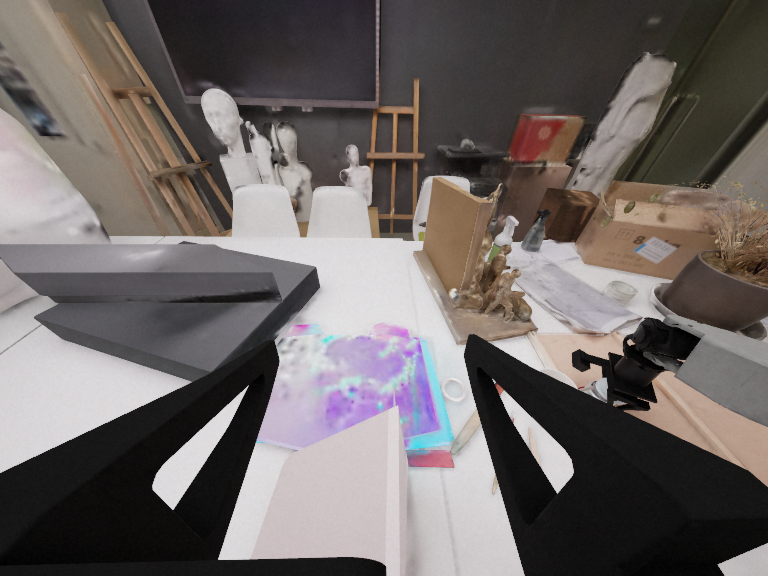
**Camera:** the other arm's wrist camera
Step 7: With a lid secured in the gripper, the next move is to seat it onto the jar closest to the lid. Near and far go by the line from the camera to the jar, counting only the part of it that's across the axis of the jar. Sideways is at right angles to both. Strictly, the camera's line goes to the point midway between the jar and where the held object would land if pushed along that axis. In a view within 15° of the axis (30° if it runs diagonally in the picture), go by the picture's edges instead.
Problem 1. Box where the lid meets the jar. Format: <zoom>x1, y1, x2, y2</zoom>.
<zoom>570, 360, 670, 460</zoom>
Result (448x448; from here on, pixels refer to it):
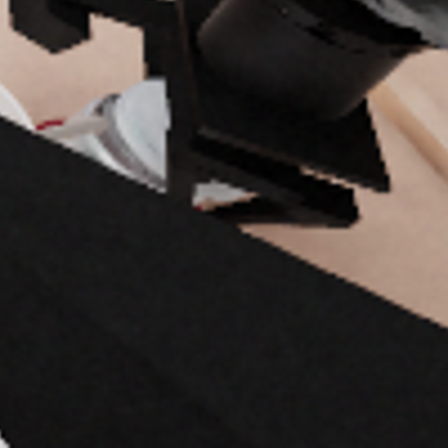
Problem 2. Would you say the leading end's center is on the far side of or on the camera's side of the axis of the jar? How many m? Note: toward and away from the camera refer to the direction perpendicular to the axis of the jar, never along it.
Unclear from this view: somewhere between 0.0030 m to the camera's side and 0.0110 m to the far side. A closer look or another angle would help.
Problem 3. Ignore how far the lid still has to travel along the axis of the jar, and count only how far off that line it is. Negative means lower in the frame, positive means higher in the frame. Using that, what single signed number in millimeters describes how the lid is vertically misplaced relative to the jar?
-7.0 mm
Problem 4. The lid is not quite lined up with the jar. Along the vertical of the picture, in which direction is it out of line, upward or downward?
Downward
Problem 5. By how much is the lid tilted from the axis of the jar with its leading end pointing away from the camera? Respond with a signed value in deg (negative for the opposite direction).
1
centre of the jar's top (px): (157, 138)
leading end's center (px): (182, 141)
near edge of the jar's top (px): (128, 160)
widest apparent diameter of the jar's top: 138 px
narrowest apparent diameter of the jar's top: 67 px
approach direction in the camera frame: [-0.02, 0.76, 0.65]
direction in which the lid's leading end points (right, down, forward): [-0.01, 0.75, 0.66]
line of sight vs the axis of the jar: 48°
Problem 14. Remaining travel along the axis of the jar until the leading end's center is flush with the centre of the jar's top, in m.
Unclear at this size: probably 0.0000 to 0.0740 m. A closer look would help.
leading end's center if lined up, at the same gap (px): (163, 133)
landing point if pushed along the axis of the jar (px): (176, 146)
